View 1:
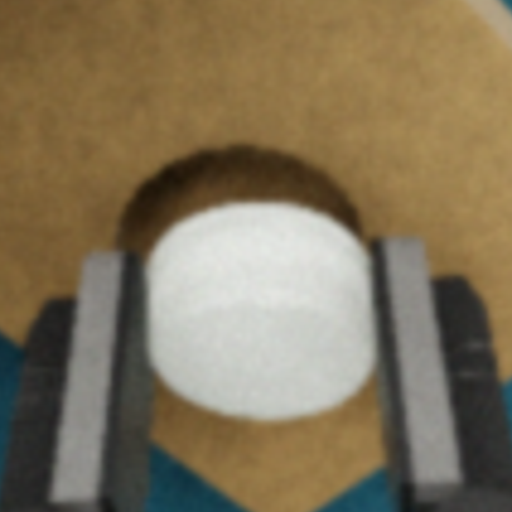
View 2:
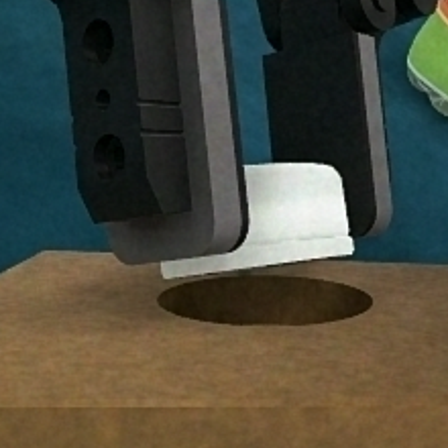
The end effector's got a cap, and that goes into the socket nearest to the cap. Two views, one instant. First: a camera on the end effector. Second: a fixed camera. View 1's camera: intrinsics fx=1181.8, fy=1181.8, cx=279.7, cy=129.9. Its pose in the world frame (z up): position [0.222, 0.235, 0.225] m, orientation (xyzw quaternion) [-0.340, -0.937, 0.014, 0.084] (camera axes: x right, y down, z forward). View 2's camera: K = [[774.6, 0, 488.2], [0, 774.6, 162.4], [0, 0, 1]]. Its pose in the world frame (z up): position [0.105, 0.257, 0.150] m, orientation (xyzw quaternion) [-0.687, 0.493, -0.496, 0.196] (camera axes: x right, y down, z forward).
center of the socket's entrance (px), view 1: (239, 254)
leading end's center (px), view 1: (258, 272)
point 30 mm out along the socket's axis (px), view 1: (241, 399)
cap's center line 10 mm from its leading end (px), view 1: (259, 331)
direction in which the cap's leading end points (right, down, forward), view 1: [-0.02, -0.71, 0.71]
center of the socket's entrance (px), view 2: (268, 297)
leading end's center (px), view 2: (262, 269)
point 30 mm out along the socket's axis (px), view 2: (279, 124)
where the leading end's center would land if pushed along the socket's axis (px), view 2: (260, 301)
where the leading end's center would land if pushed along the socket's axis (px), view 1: (258, 249)

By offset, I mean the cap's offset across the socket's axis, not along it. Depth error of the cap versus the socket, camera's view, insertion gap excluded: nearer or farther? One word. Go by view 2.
nearer

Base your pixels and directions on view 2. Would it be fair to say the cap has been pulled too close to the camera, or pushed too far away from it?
pulled

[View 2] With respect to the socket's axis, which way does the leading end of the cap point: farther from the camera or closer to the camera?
closer

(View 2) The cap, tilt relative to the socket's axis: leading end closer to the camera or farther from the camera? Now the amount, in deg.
11 deg closer

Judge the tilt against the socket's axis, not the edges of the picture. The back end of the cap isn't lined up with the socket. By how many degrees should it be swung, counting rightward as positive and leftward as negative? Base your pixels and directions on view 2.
+10°

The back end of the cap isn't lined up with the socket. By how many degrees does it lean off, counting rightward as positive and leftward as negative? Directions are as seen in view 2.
-10°
